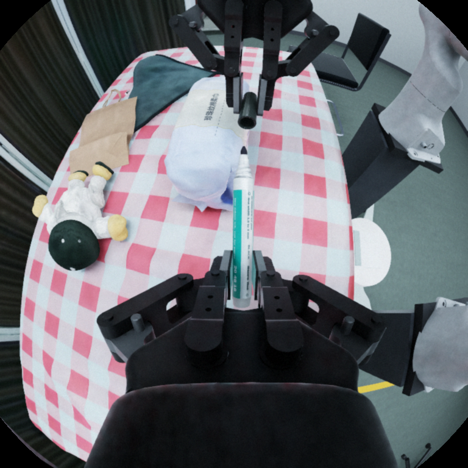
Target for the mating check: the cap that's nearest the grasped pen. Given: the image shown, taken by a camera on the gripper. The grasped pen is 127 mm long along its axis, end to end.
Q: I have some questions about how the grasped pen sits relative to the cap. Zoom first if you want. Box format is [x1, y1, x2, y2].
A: [210, 80, 310, 180]
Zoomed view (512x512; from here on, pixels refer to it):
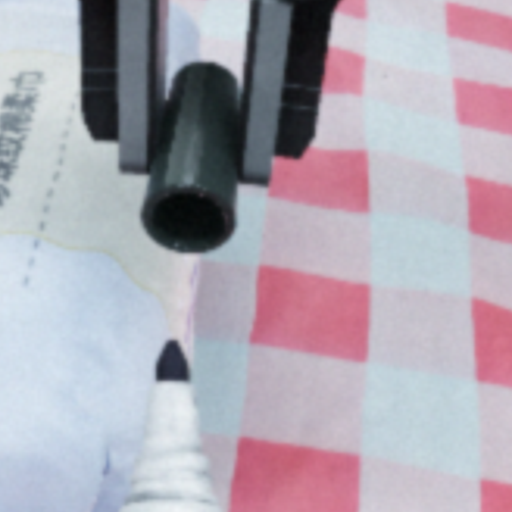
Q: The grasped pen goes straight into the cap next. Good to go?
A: Not yet. Swing the grasped pen's back end 6° left and 24° to the near side, pivoting on its leading end. Then slide it straight in.
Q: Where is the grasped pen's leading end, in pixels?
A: (172, 340)
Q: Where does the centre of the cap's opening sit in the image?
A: (188, 221)
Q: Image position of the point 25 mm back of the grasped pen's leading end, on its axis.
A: (171, 499)
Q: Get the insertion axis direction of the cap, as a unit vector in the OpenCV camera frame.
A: [0.12, -0.95, 0.30]
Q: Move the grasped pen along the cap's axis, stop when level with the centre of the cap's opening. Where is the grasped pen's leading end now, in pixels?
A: (188, 213)
